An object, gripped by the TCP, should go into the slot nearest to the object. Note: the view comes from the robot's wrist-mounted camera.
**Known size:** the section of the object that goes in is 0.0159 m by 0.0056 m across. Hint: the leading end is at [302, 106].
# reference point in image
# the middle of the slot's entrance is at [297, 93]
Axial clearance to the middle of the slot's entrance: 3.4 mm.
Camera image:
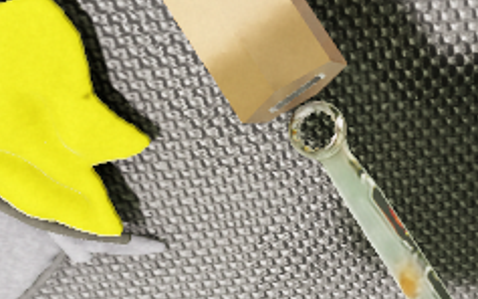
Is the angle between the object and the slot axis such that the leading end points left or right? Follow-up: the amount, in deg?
1° right
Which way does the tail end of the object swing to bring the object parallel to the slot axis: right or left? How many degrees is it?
1° right
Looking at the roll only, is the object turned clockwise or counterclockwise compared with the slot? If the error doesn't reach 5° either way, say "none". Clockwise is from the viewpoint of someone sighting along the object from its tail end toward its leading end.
clockwise
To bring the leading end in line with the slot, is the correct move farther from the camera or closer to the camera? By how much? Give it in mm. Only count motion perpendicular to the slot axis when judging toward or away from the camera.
Unclear from this view: probably between 8.0 mm closer and 3.0 mm farther. A closer look or another angle would help.
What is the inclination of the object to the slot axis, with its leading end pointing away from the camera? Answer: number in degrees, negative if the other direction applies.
+2
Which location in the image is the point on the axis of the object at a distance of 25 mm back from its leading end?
[350, 182]
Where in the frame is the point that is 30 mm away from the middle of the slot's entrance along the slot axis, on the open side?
[357, 184]
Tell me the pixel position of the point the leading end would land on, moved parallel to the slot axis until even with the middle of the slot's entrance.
[295, 96]
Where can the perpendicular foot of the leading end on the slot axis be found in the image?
[303, 103]
